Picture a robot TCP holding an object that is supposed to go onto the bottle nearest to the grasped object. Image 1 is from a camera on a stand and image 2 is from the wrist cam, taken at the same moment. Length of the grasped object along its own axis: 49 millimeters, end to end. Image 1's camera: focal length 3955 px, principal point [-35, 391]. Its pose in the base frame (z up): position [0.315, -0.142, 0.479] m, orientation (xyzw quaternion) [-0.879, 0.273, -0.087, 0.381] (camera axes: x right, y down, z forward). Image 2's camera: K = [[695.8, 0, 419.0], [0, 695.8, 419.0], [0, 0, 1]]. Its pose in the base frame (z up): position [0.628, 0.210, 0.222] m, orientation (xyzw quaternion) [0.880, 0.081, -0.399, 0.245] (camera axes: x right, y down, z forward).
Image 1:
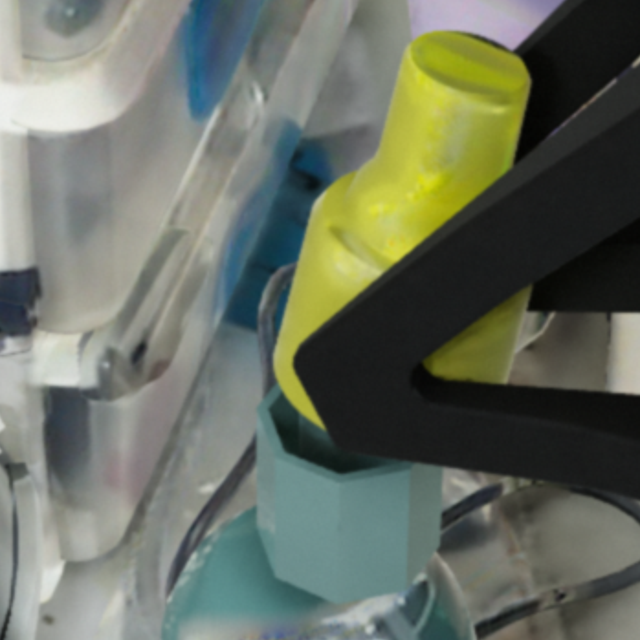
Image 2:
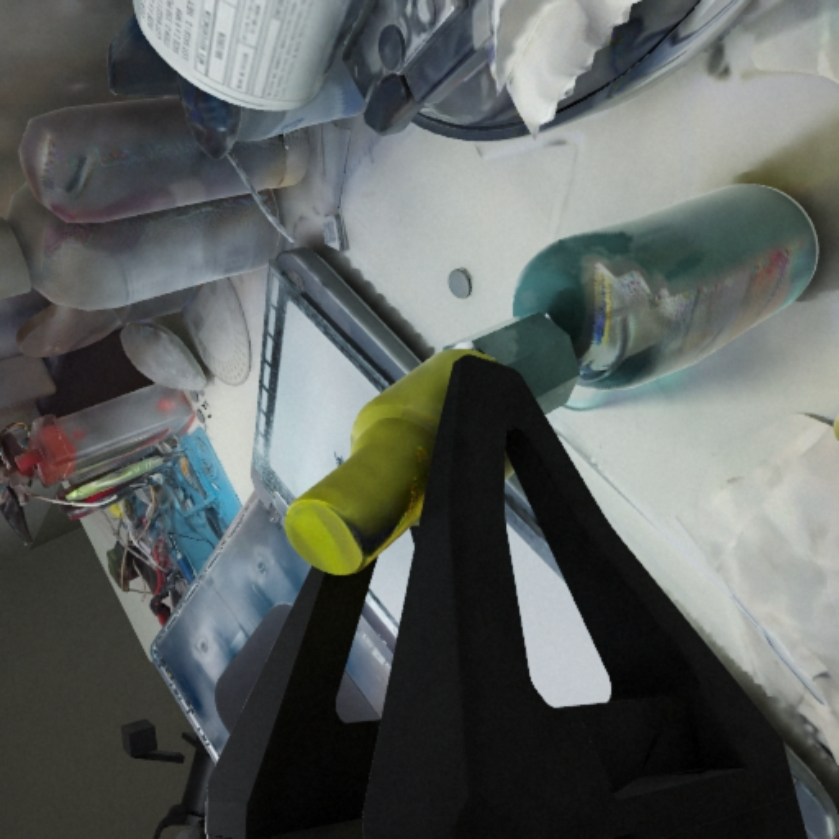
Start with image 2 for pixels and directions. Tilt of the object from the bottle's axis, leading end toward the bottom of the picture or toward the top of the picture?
up

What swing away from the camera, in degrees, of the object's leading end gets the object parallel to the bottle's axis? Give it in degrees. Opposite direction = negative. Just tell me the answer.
-11

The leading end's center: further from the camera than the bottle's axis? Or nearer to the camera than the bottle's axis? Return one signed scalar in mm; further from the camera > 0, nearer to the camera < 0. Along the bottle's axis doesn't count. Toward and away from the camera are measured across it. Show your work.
Image 2: leading end at [476, 410], bottle at [472, 392]
Image 1: leading end at [384, 388], bottle at [350, 416]
Let g be the gap along the axis, d the offset away from image 2's camera, and s the offset downward in image 2
s ≈ 3.7 mm
In image 2 it looks 0.9 mm out along the axis: 0.78 g + 0.63 d - 0.01 s = 0.9
In image 1 it looks 3.6 mm out along the axis: 0.71 g - 0.68 d - 0.18 s = 3.6
Solving: g = 3.4 mm, d = -2.7 mm
So: -2.7
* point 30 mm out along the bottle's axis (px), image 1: [353, 239]
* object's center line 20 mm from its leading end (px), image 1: [418, 259]
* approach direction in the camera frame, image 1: [0.06, 0.72, 0.70]
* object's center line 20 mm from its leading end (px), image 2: [423, 455]
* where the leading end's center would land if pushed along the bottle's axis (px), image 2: [487, 404]
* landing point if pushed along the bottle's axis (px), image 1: [384, 407]

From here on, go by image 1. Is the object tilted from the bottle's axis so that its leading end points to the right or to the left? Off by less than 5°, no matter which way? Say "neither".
left

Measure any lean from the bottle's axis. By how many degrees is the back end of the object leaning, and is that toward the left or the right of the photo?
11°, toward the right.
